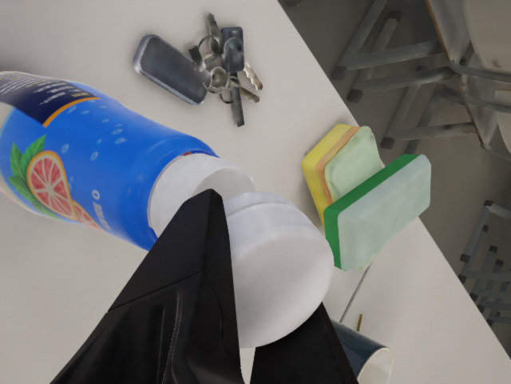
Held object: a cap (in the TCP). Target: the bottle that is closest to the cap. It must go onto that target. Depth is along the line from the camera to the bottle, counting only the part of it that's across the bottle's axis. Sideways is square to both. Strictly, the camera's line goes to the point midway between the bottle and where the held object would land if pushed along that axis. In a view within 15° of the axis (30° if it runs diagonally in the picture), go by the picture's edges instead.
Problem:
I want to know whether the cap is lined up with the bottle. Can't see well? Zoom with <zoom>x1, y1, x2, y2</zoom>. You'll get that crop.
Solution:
<zoom>100, 110, 320, 330</zoom>
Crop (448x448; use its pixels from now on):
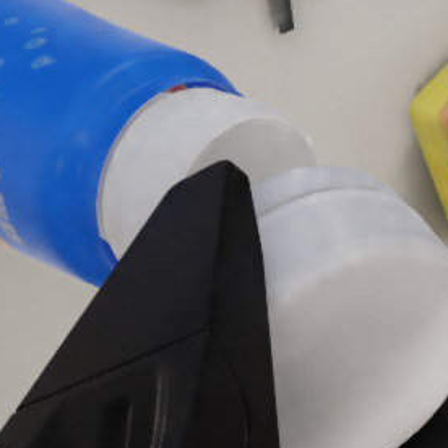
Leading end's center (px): (288, 286)
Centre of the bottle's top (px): (251, 213)
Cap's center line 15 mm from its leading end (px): (335, 350)
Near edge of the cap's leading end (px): (182, 236)
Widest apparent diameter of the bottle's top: 207 px
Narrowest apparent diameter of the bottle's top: 148 px
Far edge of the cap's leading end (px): (375, 328)
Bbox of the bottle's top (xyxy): [168, 114, 324, 311]
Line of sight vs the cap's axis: 44°
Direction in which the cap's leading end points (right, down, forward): [-0.44, -0.47, 0.76]
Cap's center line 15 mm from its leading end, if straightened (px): (362, 321)
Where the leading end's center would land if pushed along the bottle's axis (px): (220, 254)
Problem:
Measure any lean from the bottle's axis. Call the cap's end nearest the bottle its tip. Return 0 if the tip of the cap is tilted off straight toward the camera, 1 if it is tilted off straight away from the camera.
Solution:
1
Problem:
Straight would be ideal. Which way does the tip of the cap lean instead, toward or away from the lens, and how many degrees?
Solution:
Away from the lens, 7°
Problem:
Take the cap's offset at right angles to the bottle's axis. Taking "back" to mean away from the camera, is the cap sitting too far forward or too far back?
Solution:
too far forward
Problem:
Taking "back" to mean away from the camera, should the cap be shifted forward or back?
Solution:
back
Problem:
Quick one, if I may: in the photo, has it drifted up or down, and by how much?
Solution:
Down, 7.8 mm
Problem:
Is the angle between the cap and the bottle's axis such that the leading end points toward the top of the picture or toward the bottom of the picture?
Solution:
Up
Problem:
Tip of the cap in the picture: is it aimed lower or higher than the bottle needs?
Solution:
higher
